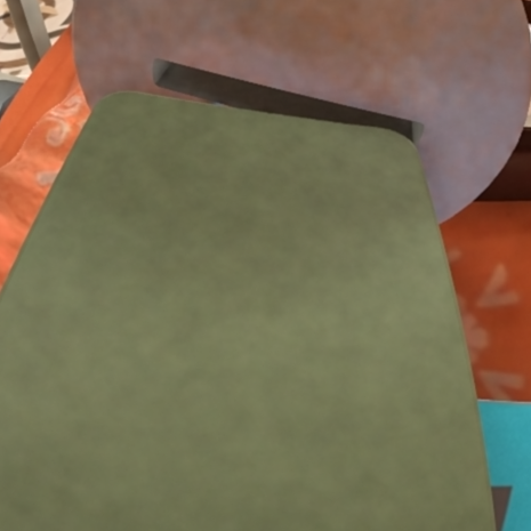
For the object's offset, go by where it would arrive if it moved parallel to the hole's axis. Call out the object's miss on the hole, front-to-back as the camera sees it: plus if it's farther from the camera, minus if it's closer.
-4.2 mm
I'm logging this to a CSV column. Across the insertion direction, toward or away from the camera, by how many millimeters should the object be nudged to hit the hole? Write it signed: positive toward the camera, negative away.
-4.2
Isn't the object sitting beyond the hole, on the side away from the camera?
No
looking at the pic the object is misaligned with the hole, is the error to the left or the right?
to the left
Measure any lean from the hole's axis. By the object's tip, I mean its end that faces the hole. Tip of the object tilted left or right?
Left
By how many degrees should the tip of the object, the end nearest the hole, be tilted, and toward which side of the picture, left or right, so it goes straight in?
10° to the right
